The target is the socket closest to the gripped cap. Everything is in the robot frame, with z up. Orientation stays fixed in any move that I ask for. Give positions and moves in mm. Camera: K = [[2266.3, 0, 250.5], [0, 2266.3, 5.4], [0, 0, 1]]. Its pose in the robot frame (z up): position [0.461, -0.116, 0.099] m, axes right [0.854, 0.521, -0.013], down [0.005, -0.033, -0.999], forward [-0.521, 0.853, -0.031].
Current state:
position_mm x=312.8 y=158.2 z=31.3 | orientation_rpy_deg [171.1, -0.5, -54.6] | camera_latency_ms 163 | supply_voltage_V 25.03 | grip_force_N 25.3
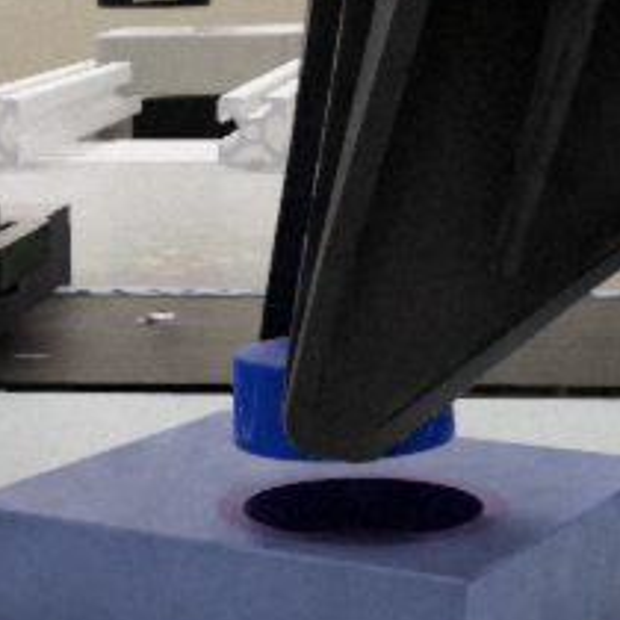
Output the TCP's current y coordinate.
158.2
